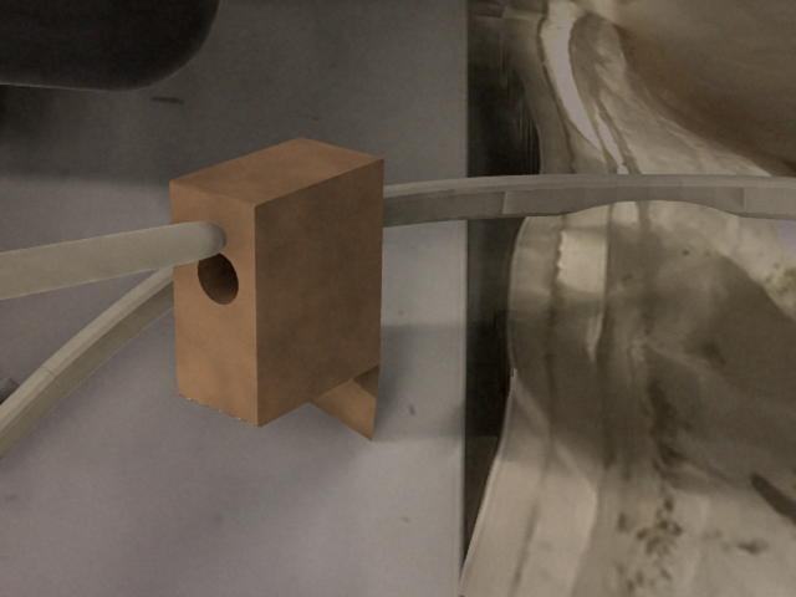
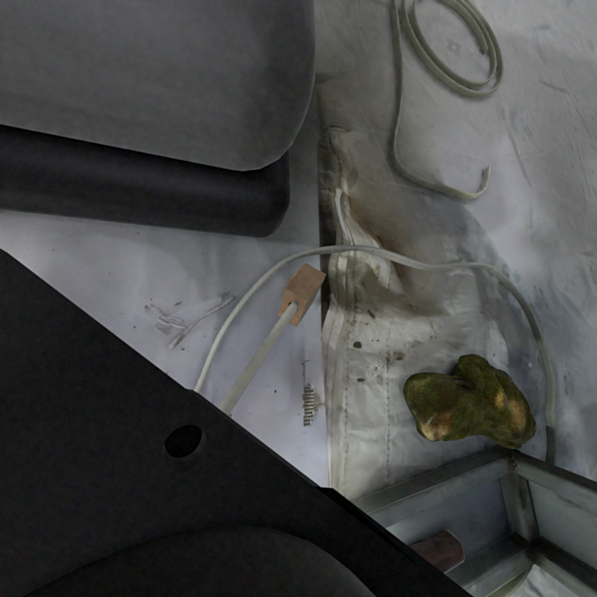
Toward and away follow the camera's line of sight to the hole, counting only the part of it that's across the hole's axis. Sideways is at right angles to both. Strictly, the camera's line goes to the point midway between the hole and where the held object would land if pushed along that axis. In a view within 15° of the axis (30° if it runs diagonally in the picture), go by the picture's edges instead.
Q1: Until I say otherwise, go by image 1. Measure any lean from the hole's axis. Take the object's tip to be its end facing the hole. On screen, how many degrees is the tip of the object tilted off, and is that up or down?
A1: 7°, down
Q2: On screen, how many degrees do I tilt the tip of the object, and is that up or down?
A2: 7°, up
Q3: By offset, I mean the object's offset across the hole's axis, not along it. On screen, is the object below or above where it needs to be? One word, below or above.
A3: above
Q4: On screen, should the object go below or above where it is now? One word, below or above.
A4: below
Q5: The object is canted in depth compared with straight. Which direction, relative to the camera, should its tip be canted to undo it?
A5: Toward the camera
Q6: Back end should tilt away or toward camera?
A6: away
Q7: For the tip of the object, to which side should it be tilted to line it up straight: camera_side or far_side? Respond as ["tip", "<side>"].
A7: ["tip", "camera_side"]
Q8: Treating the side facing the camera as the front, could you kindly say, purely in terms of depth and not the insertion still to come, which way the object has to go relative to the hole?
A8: Toward the back
